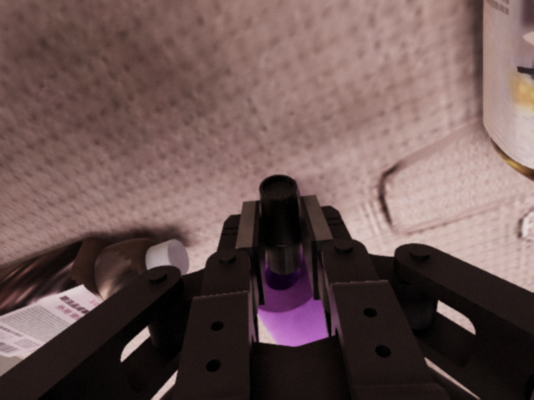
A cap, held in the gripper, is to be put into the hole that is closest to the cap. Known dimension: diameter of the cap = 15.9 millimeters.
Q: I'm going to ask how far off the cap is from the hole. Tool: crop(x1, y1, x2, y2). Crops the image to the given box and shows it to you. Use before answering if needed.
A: crop(190, 140, 360, 310)
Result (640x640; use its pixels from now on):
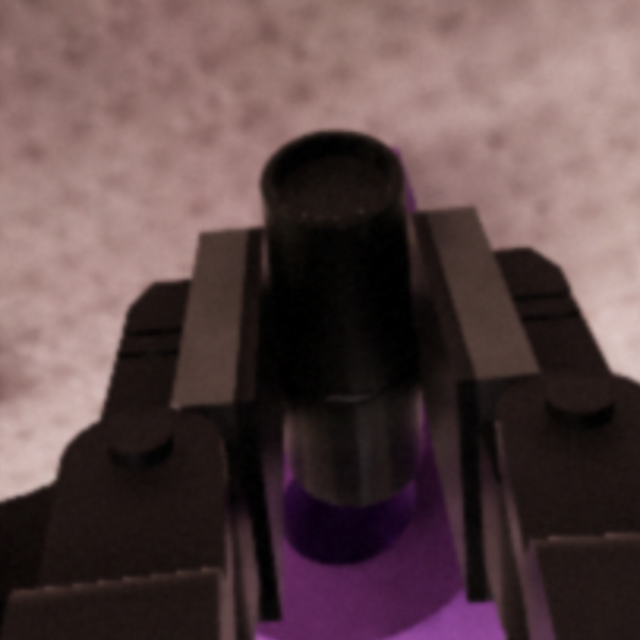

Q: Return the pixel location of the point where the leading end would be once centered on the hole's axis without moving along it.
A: [334, 476]

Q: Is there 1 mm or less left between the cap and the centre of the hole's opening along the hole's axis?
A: no

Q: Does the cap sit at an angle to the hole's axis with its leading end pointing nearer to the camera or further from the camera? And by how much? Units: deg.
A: further, 5 degrees

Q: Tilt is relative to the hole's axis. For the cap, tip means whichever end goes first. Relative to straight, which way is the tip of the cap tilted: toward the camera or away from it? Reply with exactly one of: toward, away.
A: away

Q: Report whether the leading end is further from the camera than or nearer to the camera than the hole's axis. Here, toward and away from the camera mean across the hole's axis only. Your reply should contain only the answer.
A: further

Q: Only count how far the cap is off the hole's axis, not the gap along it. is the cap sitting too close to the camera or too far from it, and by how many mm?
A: too far from the camera, 2.4 mm

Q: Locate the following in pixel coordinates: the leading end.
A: [354, 449]

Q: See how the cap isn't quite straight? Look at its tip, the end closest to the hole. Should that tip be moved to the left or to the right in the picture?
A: Right

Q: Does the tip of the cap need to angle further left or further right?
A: Further right

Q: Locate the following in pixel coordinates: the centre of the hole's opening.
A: [346, 503]

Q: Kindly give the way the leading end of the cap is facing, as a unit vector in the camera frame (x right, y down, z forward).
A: [0.08, 0.71, 0.70]

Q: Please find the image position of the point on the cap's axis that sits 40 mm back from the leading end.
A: [333, 203]

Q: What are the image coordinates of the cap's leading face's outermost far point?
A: [332, 398]

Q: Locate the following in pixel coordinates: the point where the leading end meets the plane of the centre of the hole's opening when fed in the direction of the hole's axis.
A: [366, 476]

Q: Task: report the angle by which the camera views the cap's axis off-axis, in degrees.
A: 35 degrees

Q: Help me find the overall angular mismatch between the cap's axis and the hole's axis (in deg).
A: 12 degrees
